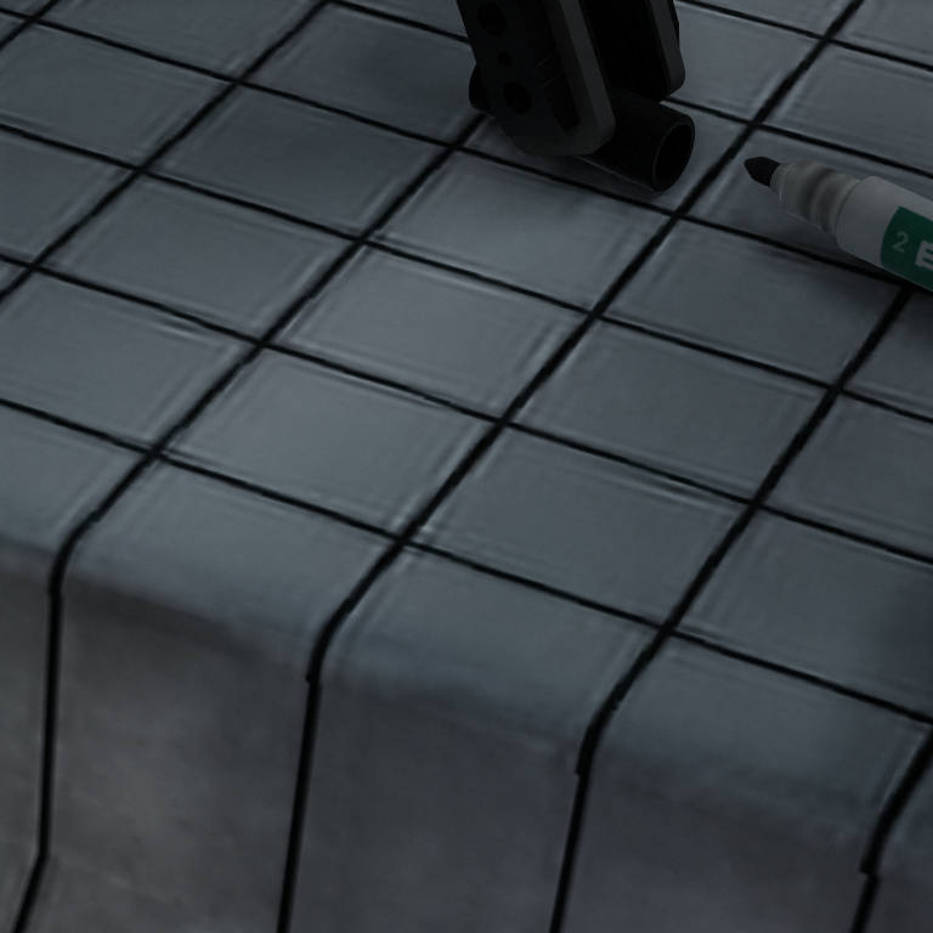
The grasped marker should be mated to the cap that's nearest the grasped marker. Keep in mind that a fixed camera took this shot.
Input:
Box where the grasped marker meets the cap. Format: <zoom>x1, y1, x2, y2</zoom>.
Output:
<zoom>600, 40, 870, 310</zoom>
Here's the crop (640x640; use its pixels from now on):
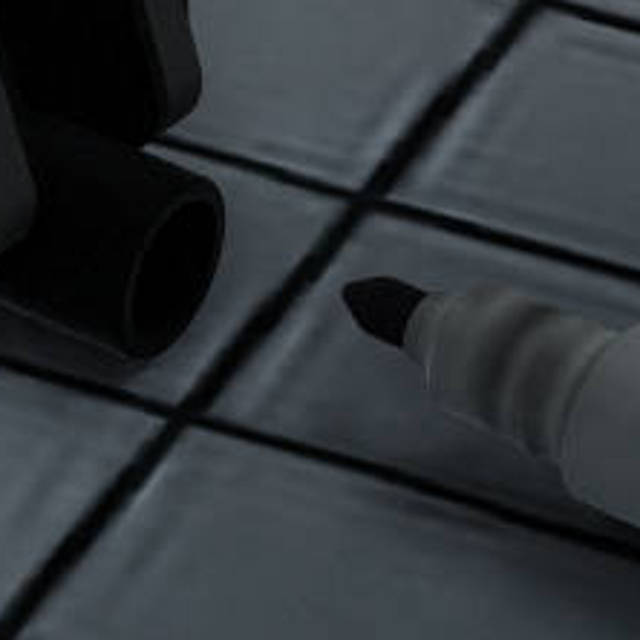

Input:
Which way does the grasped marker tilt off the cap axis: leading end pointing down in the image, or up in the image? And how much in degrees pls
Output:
up, 1°
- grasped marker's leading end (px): [345, 289]
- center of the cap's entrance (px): [174, 270]
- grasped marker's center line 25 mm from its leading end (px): [604, 406]
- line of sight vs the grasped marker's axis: 62°
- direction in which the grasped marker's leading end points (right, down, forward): [-0.77, -0.40, 0.50]
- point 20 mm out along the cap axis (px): [386, 359]
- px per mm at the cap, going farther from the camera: 5.3
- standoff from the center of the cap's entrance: 13.5 mm
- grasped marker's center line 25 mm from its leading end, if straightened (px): [615, 401]
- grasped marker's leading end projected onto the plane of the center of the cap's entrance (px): [202, 230]
